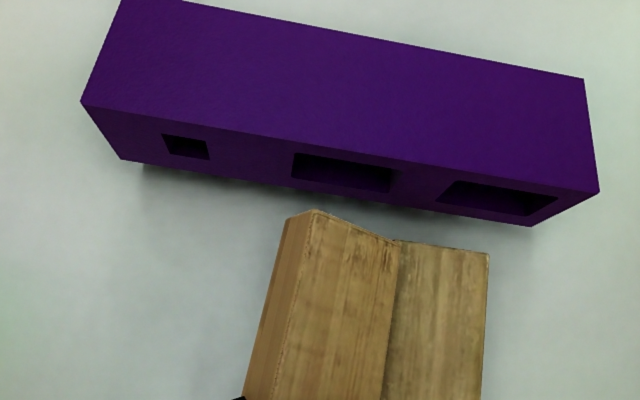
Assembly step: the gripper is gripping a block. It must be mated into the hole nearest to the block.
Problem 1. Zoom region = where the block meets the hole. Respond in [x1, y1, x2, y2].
[190, 30, 560, 400]
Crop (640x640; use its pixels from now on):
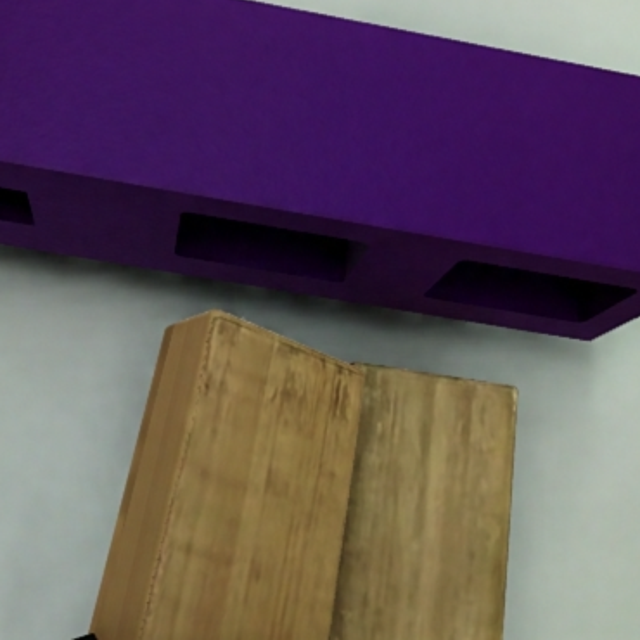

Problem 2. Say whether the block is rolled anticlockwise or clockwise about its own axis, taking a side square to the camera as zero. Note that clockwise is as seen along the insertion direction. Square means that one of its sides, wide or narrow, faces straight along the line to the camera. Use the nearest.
Clockwise

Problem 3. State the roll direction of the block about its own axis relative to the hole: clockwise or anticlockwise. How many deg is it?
25 degrees clockwise

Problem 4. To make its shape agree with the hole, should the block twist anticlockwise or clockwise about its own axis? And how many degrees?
25 degrees anticlockwise
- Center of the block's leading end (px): (266, 346)
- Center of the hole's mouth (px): (267, 249)
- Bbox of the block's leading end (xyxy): [162, 304, 370, 380]
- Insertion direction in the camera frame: [0.12, -0.92, 0.37]
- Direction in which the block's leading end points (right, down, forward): [0.20, -0.91, 0.35]
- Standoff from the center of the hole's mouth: 17 mm
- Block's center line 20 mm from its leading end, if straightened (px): (252, 475)
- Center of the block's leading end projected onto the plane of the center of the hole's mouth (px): (276, 251)
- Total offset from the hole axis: 2 mm
